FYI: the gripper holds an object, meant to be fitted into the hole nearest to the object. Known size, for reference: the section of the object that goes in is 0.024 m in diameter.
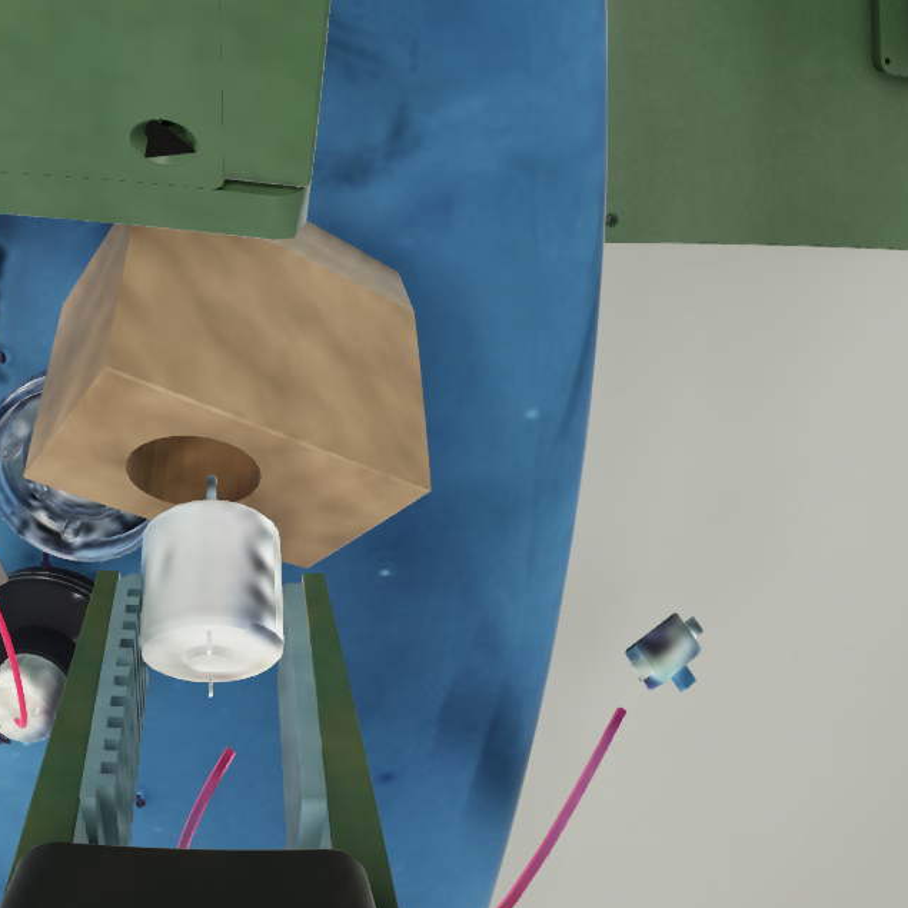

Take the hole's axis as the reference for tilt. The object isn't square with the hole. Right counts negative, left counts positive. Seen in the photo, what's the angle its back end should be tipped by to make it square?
3°

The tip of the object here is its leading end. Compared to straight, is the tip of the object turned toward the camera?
No

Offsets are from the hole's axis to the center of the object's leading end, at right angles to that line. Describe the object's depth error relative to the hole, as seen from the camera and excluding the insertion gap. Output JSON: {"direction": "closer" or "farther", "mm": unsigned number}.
{"direction": "closer", "mm": 8}

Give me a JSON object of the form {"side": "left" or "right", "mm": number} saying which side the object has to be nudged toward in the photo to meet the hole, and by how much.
{"side": "left", "mm": 4}
